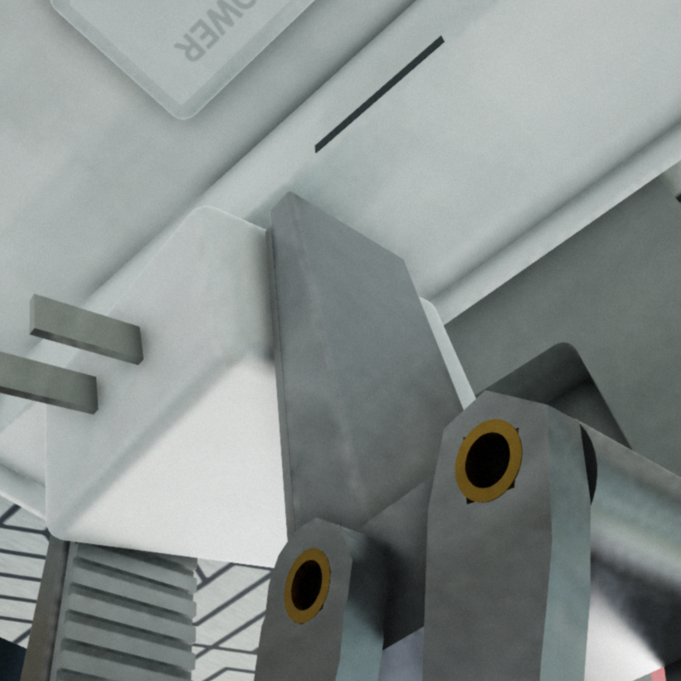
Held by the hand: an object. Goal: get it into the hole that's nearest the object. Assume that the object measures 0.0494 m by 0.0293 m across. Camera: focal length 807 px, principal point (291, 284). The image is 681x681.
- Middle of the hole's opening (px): (491, 467)
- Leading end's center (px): (370, 440)
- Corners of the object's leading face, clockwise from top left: (274, 444), (437, 302), (496, 434), (304, 574)
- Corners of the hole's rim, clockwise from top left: (372, 460), (568, 336), (647, 477), (413, 601)
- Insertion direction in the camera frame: [0.66, 0.42, 0.62]
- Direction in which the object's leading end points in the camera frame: [0.76, 0.30, 0.57]
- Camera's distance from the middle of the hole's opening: 17.9 cm
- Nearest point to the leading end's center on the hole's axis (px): (387, 410)
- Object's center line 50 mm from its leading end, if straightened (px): (159, 334)
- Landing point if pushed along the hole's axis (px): (476, 494)
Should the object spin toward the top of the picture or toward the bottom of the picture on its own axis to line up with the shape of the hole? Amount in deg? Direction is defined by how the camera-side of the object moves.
0°
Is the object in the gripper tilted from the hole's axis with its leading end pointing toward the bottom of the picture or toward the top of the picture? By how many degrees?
Up, 8°
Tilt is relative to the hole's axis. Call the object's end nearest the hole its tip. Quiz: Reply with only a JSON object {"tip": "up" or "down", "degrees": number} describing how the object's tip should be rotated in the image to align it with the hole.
{"tip": "down", "degrees": 8}
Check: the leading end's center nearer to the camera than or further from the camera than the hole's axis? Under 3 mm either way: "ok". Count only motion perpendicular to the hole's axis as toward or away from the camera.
ok
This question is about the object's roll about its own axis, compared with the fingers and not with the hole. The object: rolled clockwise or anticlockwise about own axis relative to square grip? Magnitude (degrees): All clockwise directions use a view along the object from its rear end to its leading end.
Anticlockwise, 1°
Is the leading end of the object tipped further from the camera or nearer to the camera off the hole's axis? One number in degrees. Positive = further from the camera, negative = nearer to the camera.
-4
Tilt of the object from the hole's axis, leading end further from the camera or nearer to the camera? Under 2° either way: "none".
Nearer
